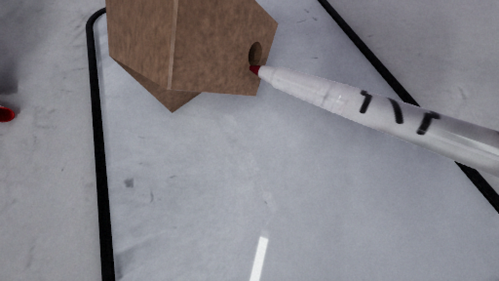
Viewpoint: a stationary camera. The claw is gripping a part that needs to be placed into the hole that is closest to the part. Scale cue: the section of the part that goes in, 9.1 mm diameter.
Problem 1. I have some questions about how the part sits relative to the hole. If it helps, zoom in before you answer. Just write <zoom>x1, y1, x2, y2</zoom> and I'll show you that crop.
<zoom>230, 0, 360, 130</zoom>
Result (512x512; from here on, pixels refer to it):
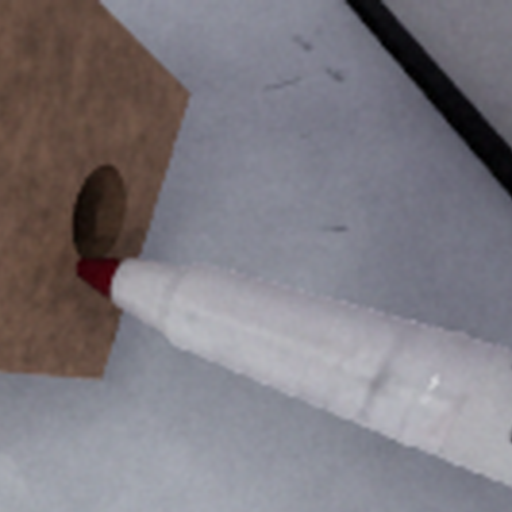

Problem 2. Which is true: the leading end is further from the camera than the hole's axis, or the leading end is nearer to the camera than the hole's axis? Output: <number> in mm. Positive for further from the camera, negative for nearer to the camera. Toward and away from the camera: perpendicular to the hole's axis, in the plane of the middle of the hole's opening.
-2.7

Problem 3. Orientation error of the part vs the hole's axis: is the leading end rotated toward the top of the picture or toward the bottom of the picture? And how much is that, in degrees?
1° up

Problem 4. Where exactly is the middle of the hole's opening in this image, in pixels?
(100, 215)

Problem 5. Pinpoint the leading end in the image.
(78, 266)

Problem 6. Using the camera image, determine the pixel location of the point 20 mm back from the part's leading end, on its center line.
(236, 322)

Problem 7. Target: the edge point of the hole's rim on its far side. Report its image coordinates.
(122, 224)

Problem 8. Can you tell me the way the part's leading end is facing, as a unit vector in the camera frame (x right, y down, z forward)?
[-0.76, -0.47, 0.44]

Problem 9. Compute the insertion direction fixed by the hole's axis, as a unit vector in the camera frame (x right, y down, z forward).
[-0.77, -0.46, 0.44]

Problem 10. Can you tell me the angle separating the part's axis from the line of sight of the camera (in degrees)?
53

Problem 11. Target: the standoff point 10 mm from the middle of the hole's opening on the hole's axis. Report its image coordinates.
(176, 236)

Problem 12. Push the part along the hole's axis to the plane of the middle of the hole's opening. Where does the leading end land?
(72, 264)

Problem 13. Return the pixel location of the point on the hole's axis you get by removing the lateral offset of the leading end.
(106, 217)

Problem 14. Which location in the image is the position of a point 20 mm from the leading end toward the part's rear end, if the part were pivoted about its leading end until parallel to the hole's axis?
(238, 319)

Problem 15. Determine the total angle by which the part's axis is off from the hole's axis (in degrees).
1
